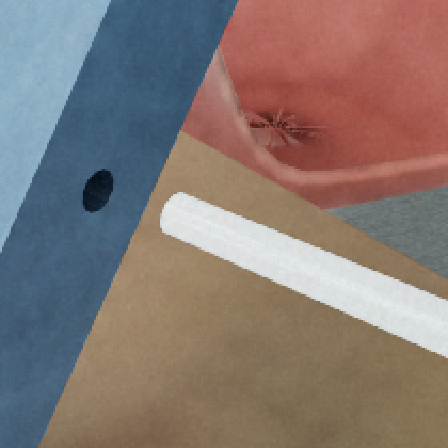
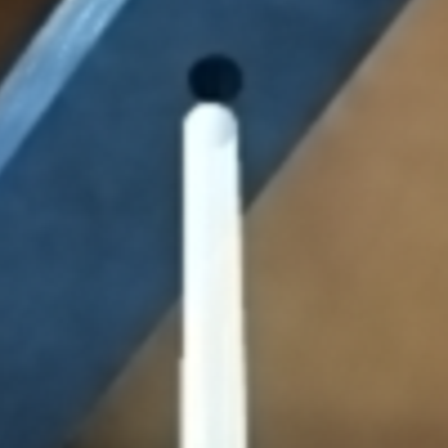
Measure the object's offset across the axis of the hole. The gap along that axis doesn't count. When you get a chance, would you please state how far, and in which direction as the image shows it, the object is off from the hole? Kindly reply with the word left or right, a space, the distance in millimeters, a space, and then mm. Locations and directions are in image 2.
left 0.7 mm
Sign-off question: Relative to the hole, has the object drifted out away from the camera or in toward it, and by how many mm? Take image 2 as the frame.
In toward the camera, 2.3 mm
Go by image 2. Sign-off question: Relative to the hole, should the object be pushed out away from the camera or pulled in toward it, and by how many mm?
Out away from the camera, 2.3 mm
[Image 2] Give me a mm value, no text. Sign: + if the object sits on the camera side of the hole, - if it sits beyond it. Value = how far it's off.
2.3
